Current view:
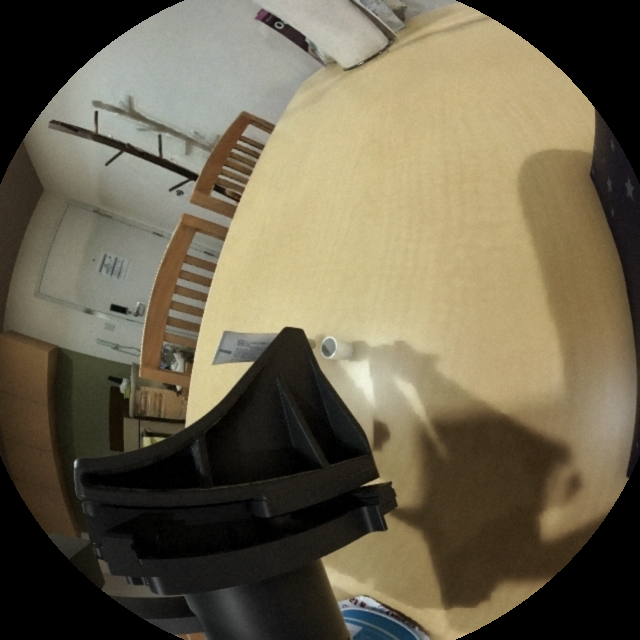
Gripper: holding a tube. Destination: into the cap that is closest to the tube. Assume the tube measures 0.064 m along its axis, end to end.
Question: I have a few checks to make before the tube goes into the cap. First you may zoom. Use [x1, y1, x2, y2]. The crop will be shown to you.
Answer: [280, 300, 380, 400]
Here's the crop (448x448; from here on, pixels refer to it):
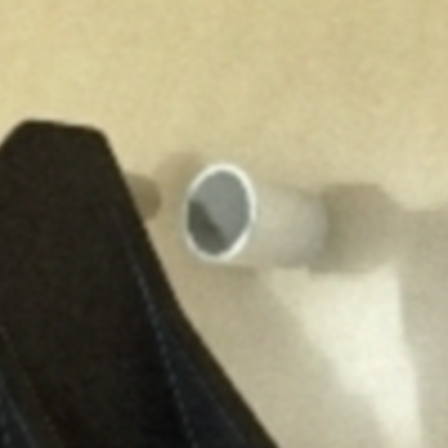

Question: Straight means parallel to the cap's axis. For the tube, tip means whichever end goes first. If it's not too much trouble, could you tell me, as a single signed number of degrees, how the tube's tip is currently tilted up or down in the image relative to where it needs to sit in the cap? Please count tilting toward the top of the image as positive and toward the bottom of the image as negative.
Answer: +12.0°

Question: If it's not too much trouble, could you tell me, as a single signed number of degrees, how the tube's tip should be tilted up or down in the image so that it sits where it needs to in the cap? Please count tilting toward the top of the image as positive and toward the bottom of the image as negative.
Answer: -12.0°

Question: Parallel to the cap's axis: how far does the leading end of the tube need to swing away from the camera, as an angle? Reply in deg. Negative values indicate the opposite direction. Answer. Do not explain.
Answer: -2.8
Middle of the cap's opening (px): (217, 212)
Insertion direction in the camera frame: [0.70, 0.23, 0.68]
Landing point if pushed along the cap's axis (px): (215, 214)
